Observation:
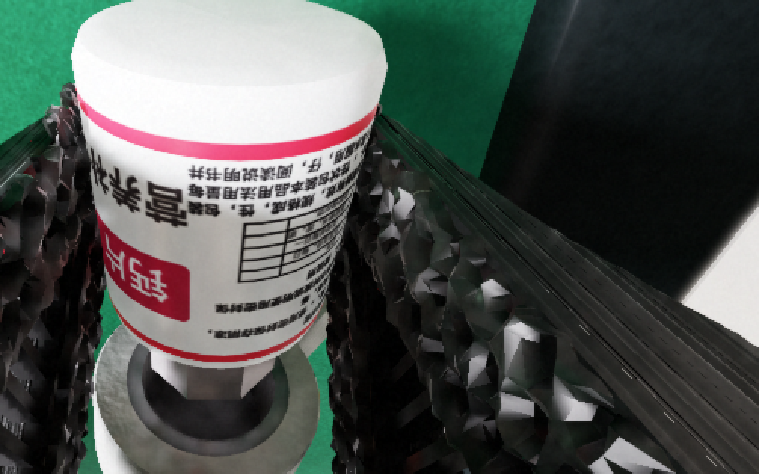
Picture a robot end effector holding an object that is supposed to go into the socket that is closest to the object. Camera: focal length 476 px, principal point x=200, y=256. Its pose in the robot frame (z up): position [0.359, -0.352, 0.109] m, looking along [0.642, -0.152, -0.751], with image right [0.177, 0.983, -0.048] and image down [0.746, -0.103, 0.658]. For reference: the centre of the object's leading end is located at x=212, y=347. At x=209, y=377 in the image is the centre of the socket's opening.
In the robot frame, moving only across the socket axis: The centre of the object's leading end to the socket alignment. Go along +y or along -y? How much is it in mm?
0.0 mm
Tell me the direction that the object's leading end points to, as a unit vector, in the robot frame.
[0.98, -0.20, 0.00]
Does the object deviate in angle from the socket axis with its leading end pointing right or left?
right
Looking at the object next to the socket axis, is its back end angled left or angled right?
left
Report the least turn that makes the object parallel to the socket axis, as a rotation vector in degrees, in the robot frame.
[0, 0, -6]
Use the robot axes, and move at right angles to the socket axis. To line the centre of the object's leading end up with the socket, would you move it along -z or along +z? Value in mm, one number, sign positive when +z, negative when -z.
4.5
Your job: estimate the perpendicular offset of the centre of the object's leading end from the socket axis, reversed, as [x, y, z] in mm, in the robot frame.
[0.0, 0.0, 4.5]
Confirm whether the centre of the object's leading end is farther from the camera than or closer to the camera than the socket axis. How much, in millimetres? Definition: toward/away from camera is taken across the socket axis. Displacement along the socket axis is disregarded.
4.4 mm farther
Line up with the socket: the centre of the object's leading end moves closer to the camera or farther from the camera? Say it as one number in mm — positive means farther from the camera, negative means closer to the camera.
-4.4
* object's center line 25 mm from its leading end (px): x=217, y=250
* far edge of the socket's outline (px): x=220, y=327
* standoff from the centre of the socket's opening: 3.3 mm
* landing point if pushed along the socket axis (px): x=209, y=358
